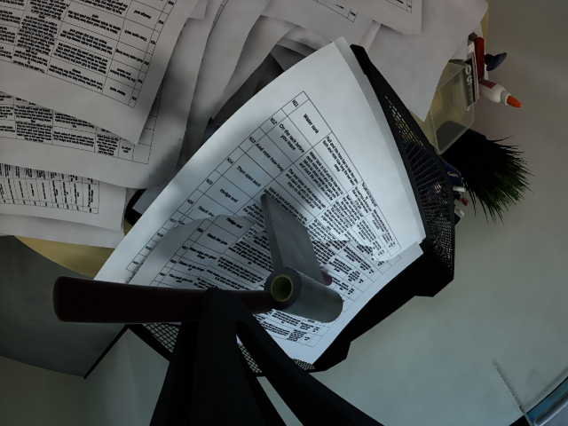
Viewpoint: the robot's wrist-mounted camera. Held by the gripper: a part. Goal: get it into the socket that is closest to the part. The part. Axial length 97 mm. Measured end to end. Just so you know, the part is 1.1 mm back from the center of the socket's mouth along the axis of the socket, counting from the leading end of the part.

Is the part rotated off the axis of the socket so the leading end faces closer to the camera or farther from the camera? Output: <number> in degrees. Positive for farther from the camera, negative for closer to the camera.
10
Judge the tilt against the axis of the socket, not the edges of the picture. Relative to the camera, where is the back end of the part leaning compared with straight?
Toward the camera
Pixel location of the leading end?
(265, 301)
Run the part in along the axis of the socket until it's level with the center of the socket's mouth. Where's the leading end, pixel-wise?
(267, 301)
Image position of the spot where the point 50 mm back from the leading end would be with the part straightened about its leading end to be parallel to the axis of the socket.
(185, 271)
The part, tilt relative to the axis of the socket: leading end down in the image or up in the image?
up
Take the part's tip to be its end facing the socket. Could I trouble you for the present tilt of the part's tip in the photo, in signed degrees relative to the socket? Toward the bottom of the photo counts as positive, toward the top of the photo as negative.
-11°
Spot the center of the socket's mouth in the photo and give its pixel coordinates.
(281, 288)
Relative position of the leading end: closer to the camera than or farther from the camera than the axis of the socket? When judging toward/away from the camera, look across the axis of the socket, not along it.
farther
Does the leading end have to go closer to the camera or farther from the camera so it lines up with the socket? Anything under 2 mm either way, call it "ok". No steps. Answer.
closer
